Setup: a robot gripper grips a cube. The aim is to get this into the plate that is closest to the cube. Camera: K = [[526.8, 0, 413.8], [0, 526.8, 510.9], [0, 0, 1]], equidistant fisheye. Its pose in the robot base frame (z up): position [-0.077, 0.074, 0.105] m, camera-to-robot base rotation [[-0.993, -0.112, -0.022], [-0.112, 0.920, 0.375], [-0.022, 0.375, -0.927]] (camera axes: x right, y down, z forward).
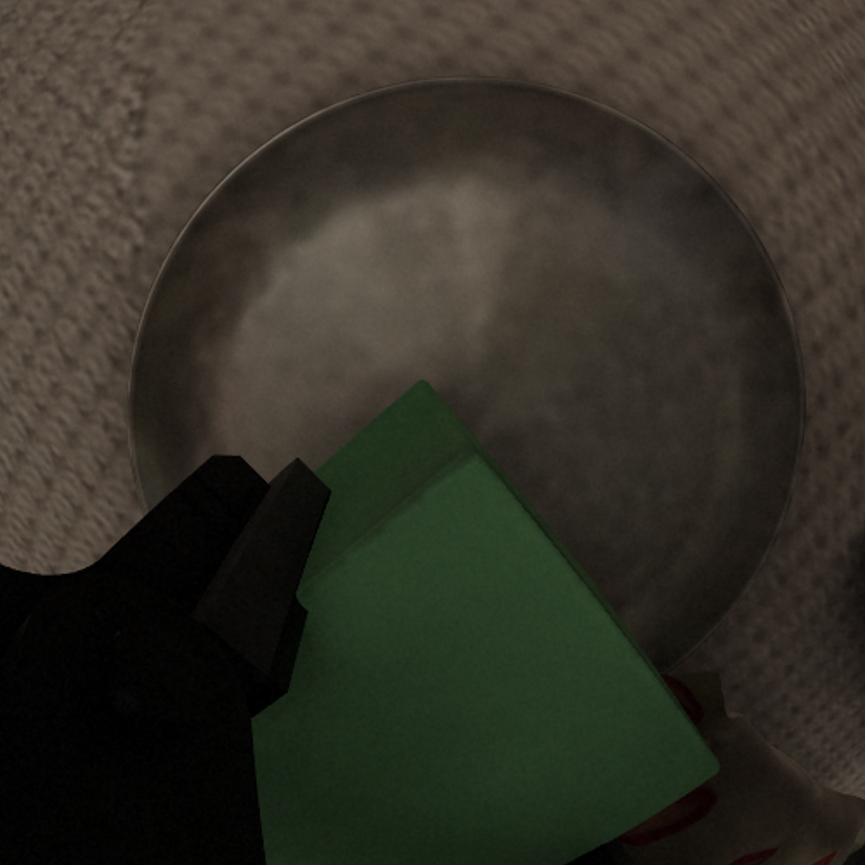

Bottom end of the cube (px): x=409, y=574
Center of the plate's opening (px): x=486, y=461
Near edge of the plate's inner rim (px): x=445, y=82
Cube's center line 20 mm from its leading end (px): x=414, y=640
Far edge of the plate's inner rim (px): x=498, y=735
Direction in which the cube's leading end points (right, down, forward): [-0.04, -0.36, 0.93]
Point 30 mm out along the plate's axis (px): x=511, y=530
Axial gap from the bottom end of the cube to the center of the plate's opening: 7 mm
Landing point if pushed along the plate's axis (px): x=410, y=555

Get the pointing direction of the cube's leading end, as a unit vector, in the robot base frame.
[0.07, 0.02, -1.00]

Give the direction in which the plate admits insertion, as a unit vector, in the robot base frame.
[0.00, 0.00, -1.00]

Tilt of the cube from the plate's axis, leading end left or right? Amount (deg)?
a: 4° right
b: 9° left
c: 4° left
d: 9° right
c

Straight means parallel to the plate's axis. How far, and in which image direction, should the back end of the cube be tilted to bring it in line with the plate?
4° to the left

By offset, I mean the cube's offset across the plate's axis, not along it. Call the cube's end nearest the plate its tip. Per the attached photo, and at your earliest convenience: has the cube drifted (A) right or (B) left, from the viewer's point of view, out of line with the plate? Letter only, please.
B

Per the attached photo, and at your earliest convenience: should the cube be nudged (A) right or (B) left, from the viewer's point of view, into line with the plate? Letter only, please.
A

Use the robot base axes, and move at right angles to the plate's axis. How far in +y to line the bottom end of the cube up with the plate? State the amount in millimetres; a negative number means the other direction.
-20

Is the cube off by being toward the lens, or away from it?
Away from the lens, 17 mm.

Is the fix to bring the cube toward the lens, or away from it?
Toward the lens, 17 mm.

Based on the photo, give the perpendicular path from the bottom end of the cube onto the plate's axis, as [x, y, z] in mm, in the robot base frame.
[-11.4, -20.3, 0.0]
